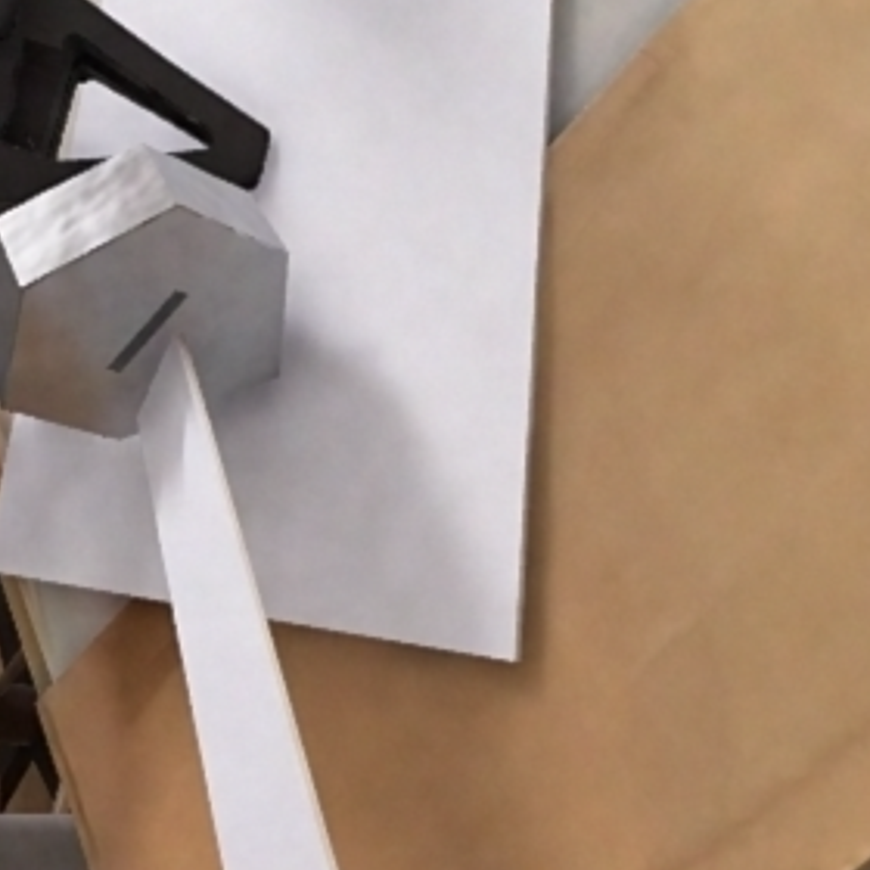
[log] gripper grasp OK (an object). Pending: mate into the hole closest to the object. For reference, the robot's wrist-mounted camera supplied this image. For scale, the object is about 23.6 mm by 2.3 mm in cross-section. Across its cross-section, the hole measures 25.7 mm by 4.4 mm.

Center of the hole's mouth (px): (147, 331)
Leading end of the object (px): (160, 376)
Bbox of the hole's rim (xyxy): [106, 289, 189, 372]
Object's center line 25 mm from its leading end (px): (175, 441)
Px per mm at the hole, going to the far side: 2.8
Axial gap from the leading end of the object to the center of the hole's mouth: 6.1 mm
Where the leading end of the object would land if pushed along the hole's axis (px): (150, 357)
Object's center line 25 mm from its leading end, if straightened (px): (202, 462)

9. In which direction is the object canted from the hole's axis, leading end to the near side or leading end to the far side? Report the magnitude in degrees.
21° to the far side

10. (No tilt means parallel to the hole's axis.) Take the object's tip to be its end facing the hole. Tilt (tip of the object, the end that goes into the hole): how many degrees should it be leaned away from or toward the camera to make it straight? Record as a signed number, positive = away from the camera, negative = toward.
-21°

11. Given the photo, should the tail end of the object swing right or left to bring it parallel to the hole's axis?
Right

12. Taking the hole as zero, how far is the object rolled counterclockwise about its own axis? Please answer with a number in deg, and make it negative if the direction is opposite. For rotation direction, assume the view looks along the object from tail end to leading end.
15

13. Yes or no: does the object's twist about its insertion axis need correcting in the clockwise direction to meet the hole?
Yes

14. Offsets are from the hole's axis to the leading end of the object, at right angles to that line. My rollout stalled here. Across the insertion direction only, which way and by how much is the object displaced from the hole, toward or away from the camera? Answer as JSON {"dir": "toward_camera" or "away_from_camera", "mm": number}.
{"dir": "away_from_camera", "mm": 8.7}

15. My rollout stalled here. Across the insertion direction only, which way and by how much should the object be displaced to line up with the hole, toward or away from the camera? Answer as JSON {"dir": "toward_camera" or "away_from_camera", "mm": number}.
{"dir": "toward_camera", "mm": 8.7}
